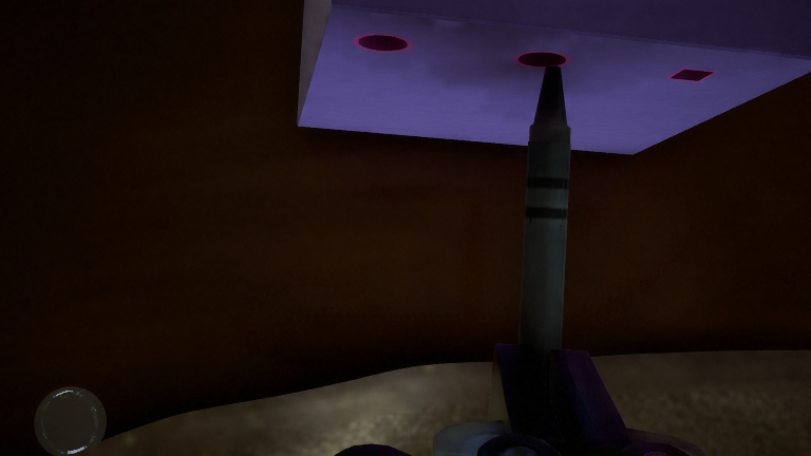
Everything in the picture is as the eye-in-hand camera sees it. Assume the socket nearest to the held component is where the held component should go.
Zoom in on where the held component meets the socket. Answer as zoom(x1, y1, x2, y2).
zoom(450, 0, 650, 200)
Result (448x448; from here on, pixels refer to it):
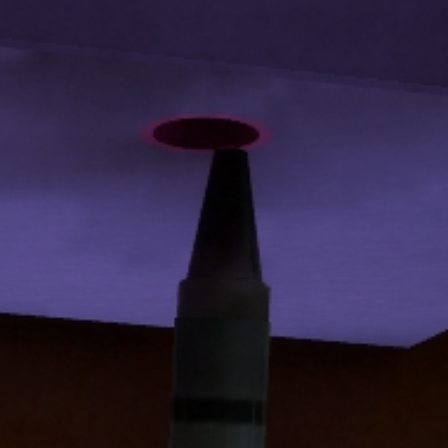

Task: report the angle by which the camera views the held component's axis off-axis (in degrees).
77

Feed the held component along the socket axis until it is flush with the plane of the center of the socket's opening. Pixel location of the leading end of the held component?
[231, 138]

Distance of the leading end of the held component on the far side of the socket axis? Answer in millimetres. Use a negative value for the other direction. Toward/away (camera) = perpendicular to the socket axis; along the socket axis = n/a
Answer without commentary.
+1.0

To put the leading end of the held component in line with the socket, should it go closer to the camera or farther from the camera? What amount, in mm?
1.0 mm closer

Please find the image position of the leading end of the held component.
[231, 144]

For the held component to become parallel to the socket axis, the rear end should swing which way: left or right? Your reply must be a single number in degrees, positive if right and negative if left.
+2

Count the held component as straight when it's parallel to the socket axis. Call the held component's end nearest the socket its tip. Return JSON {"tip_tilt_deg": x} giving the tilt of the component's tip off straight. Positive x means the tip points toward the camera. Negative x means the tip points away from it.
{"tip_tilt_deg": 5}

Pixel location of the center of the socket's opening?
[205, 134]

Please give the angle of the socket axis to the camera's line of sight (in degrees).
72

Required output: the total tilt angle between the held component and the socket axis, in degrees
5
